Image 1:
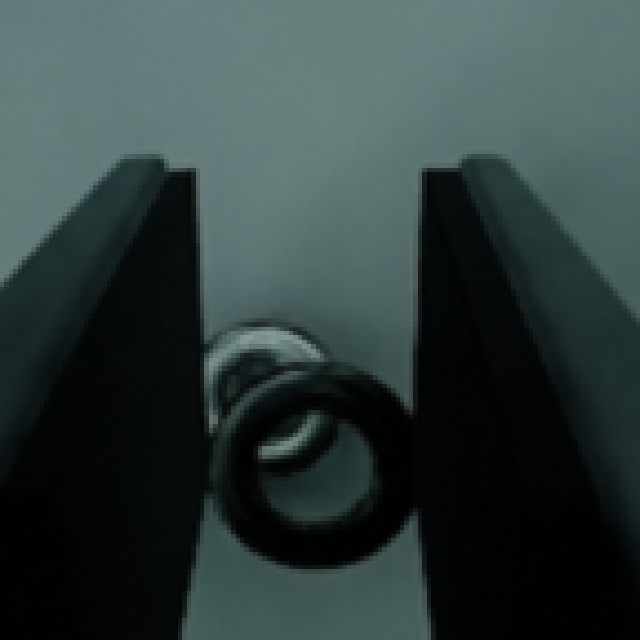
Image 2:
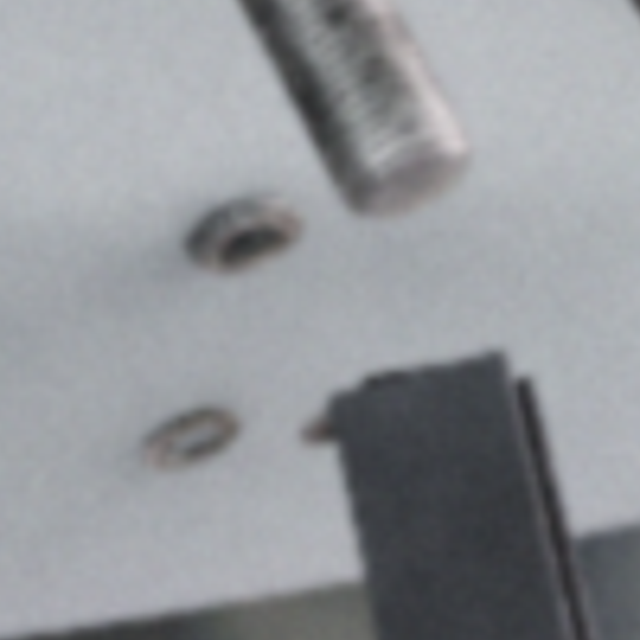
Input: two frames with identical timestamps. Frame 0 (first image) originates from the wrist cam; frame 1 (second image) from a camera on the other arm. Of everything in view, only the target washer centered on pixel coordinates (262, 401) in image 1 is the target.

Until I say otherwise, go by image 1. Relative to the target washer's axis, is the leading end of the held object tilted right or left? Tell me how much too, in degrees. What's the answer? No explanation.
10° left

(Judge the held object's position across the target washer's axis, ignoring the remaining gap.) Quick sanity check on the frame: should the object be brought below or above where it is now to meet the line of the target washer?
Below

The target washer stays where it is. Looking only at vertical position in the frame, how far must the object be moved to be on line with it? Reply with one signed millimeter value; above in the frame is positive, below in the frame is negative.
-1 mm
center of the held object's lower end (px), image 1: (315, 464)
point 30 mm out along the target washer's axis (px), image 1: (186, 464)
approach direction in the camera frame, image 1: [0.17, -0.25, 0.95]
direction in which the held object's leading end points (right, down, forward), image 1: [-0.01, -0.25, 0.97]
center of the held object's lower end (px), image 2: (351, 410)
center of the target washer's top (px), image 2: (251, 244)
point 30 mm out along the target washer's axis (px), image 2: (320, 382)
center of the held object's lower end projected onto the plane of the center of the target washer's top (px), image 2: (279, 266)
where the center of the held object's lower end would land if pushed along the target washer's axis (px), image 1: (367, 396)

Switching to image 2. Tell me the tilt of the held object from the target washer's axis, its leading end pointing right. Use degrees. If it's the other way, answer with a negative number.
-1
